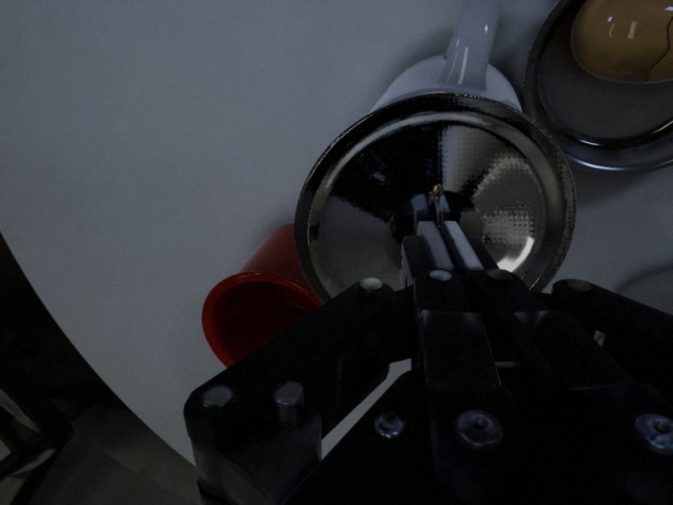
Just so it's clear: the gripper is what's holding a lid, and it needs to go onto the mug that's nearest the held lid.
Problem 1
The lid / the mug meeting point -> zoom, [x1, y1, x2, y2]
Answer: [240, 0, 630, 390]
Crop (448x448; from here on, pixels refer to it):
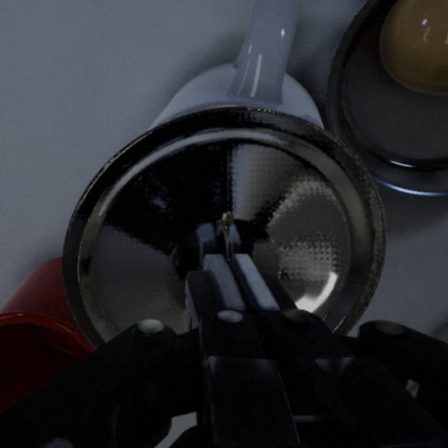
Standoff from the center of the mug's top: 28.5 mm
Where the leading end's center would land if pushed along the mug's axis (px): (226, 230)
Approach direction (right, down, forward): [0.25, -0.49, 0.84]
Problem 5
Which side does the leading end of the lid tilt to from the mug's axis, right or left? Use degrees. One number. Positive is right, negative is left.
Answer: -14
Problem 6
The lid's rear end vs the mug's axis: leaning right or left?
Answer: Right
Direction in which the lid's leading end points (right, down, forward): [0.01, -0.50, 0.87]
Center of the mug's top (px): (222, 220)
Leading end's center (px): (220, 266)
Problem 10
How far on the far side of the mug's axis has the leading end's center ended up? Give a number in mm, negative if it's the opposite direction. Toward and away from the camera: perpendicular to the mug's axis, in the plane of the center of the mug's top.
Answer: 3.7
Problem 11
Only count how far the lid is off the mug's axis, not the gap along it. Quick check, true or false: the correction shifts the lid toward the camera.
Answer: True
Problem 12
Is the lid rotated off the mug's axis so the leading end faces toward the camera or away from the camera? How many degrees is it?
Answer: 1° away
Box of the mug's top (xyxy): [113, 102, 345, 317]
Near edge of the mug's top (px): (244, 102)
